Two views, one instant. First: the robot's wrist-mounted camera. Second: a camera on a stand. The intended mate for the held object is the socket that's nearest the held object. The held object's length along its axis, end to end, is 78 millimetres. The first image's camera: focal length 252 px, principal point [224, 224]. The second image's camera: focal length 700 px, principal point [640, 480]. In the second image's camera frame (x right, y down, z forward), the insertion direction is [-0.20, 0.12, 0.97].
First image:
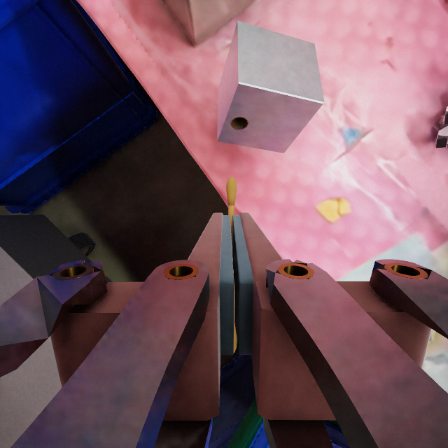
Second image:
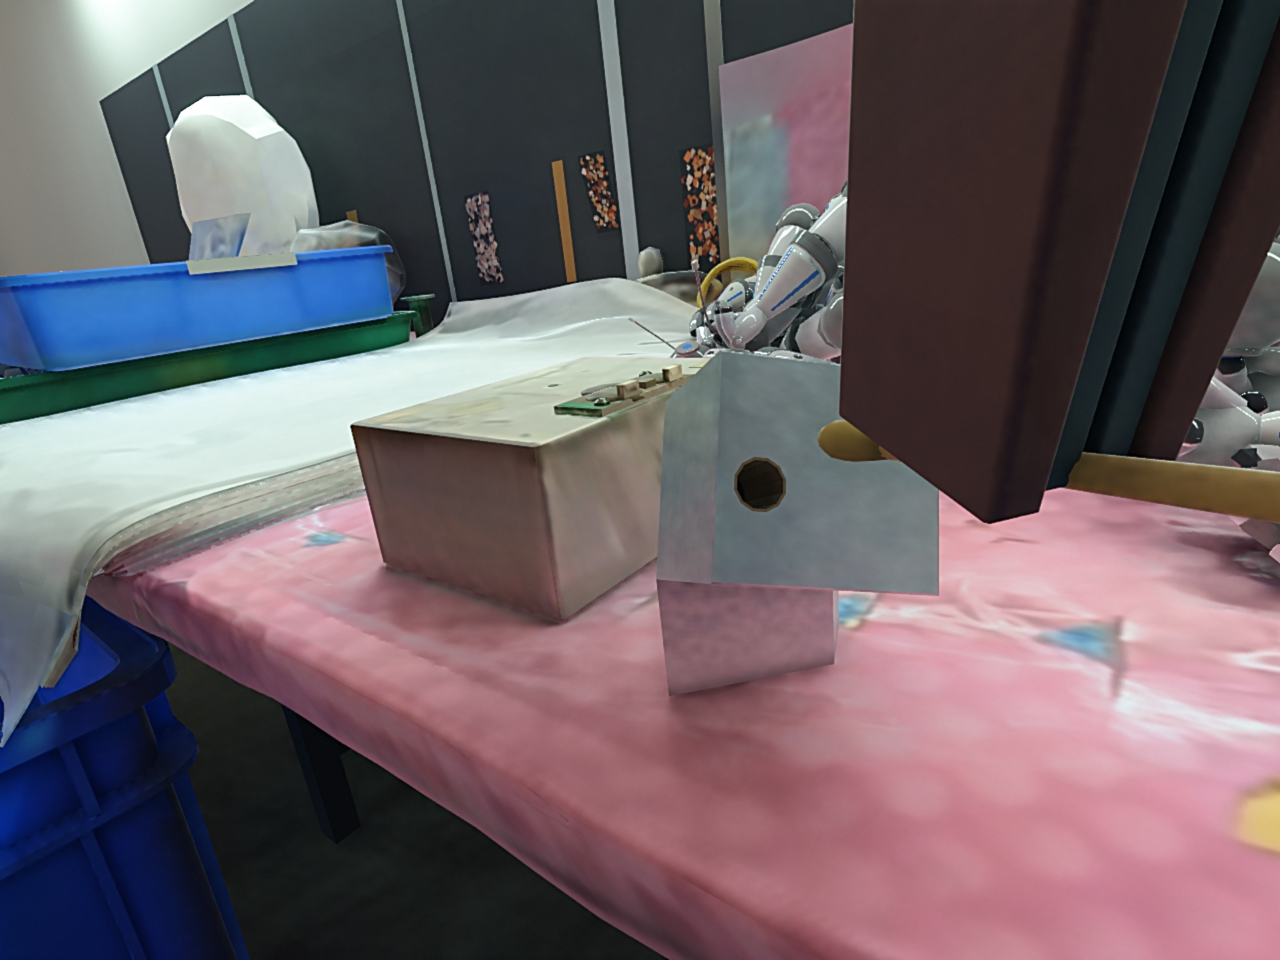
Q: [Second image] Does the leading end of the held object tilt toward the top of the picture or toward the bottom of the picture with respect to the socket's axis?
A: Up
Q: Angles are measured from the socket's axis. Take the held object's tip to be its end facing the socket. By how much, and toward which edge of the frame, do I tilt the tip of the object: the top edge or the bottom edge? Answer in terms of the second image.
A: 14° toward the bottom edge
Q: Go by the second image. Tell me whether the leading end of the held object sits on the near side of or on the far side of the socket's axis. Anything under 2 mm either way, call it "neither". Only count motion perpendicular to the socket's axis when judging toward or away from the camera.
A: Near side
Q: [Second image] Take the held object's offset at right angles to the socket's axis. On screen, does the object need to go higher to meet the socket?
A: No
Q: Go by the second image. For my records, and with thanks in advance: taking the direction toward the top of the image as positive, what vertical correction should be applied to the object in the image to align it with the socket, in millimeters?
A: -3 mm
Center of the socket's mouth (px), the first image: [239, 123]
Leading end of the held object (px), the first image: [231, 177]
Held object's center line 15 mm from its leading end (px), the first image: [231, 209]
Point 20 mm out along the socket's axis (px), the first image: [239, 155]
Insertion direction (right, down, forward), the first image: [0.01, -0.94, 0.35]
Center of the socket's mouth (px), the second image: [760, 484]
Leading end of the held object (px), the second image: [825, 437]
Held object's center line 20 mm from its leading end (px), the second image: [931, 451]
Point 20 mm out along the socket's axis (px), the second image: [812, 468]
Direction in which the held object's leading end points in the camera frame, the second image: [-0.25, -0.12, 0.96]
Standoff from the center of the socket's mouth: 34 mm
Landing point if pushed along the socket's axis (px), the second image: [733, 473]
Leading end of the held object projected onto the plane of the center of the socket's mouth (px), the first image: [231, 119]
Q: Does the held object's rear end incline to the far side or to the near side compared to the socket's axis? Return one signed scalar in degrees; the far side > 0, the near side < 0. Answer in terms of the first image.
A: 14
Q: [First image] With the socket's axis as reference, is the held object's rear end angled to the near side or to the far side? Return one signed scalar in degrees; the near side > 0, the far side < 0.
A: -14
